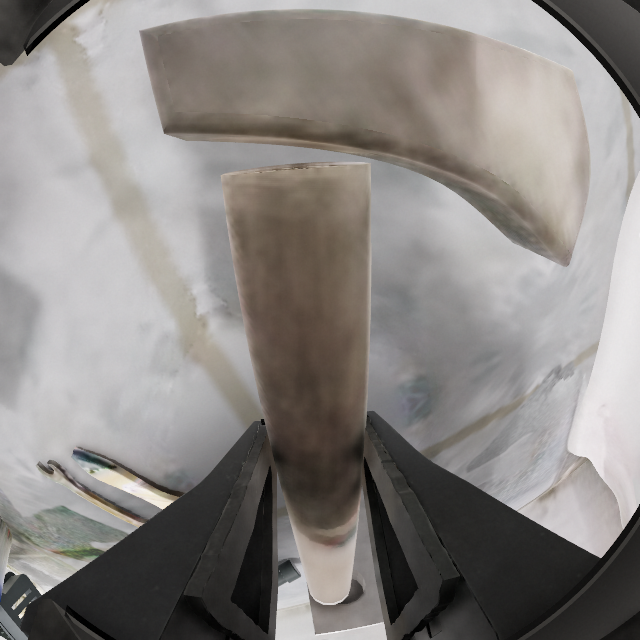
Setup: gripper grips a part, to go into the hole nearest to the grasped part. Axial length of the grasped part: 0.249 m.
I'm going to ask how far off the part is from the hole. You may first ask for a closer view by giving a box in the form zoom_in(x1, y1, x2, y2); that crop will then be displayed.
zoom_in(260, 510, 390, 640)
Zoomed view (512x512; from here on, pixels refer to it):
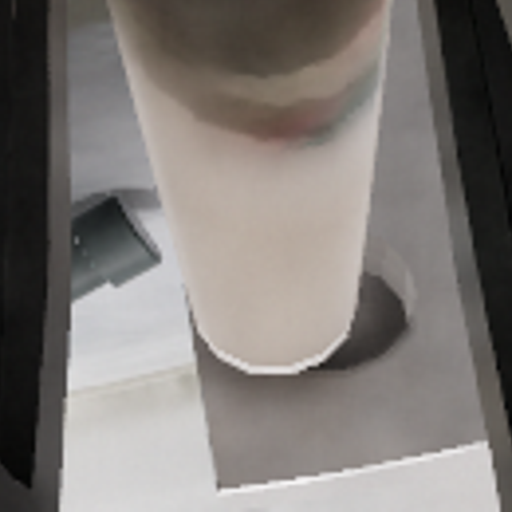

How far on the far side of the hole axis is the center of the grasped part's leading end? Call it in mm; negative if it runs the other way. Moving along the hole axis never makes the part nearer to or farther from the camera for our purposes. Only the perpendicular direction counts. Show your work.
Leading end at [274, 304], hole at [330, 297]
Gap along the axis ≈ 1.0 mm
Pushed straight in, it lands at [274, 306]
Its miss has a component of 3.6 px to the near side
Scale that way ≈ 5.41 px/mm
Offset = 3.6 / 5.41 = 0.7 mm
Answer: -0.7

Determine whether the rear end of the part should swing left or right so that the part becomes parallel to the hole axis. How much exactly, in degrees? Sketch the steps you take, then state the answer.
Leading end at [274, 304]
50 mm back along its center line: [256, 213]
If it were straight, that would be at [259, 212]
The difference has a component of 2.5 px left
At about 7.76 px/mm, that's 2.5 / 7.76 = 0.3 mm
Its rear end leans asin(0.3 / 50) = 0° that way
Answer: 0 degrees

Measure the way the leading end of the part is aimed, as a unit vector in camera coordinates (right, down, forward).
[0.07, 0.87, 0.48]
